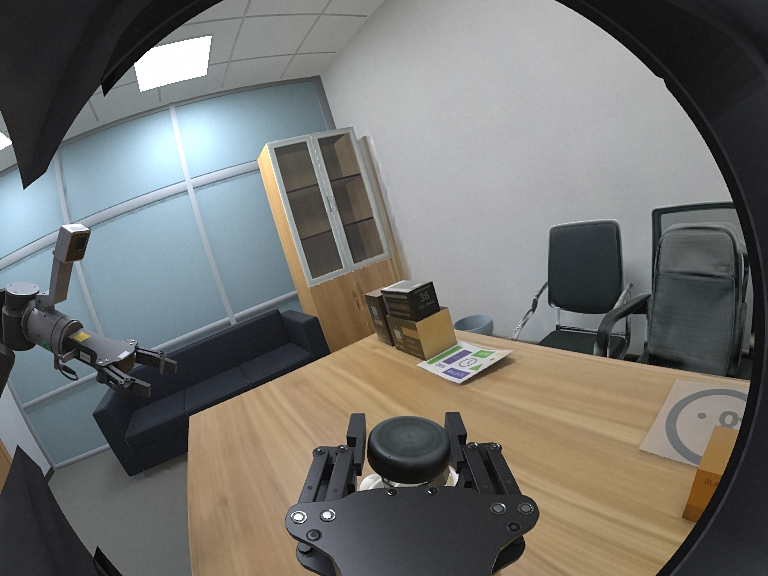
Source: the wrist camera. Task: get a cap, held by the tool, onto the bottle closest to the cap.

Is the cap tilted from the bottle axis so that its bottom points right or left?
left
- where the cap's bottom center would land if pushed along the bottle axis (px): (412, 467)
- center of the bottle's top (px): (413, 465)
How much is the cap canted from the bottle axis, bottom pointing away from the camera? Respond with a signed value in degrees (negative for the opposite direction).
+6
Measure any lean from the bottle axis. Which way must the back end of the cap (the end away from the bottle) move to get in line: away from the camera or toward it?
Away from the camera
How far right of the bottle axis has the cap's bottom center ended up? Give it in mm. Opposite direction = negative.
-1
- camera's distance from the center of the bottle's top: 19.0 cm
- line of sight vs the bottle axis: 50°
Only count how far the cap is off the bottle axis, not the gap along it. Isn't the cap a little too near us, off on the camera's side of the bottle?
Yes
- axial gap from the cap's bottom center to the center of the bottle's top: 9 mm
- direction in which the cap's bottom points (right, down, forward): [-0.03, 0.97, 0.25]
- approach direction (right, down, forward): [0.29, 0.94, 0.20]
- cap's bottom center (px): (408, 455)
